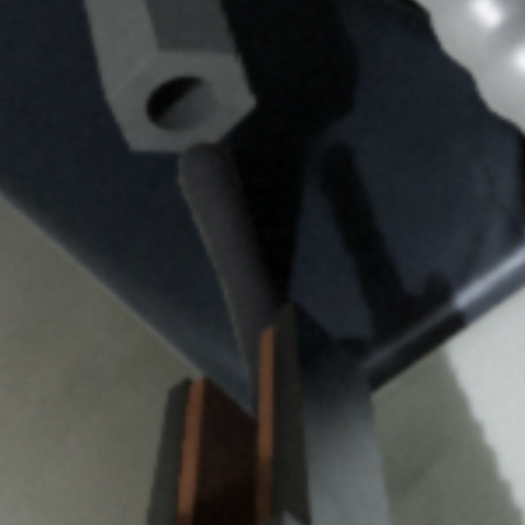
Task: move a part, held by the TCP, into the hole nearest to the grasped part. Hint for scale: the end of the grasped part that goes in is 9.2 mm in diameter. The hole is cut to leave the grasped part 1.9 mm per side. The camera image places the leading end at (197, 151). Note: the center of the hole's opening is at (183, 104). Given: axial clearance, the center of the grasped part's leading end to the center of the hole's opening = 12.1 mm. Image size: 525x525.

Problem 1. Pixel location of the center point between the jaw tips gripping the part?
(267, 384)

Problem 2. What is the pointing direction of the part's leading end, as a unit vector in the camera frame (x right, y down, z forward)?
[-0.30, -0.70, 0.64]

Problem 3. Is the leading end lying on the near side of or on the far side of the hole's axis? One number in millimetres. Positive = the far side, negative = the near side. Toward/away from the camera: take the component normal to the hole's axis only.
0

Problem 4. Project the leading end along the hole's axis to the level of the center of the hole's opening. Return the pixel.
(184, 103)

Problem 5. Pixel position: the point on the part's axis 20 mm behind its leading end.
(232, 245)

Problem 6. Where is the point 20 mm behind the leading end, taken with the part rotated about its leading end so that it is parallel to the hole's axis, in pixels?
(222, 238)

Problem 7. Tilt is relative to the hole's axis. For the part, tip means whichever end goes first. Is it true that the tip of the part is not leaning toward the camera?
No

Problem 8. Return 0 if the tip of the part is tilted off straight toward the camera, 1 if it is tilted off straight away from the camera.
0

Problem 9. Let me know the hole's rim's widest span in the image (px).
75

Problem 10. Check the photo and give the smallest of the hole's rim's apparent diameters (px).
54

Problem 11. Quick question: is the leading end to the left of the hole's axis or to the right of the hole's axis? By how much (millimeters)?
0 mm

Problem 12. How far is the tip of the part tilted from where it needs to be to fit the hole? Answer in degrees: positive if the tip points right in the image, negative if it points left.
-4°
